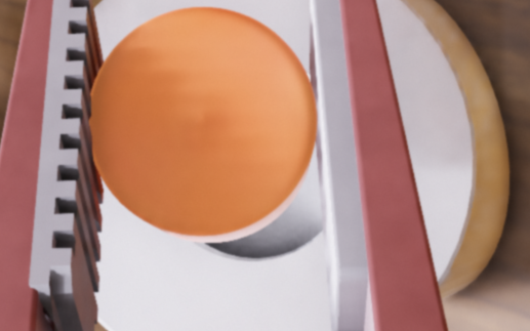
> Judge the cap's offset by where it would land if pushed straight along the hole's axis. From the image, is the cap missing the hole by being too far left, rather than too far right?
Yes

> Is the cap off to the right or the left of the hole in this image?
The left

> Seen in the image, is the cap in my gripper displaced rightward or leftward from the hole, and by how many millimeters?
Leftward, 4.5 mm

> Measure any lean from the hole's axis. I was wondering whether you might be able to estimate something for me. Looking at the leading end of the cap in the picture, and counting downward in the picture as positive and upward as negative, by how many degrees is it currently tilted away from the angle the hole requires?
+2°

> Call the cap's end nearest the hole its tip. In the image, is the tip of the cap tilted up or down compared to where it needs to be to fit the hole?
down

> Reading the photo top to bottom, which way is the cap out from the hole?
Toward the top

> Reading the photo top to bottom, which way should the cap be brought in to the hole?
Toward the bottom

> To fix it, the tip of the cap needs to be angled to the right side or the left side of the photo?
It needs to be angled to the right side.

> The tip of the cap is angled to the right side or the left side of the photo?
It is angled to the left side.
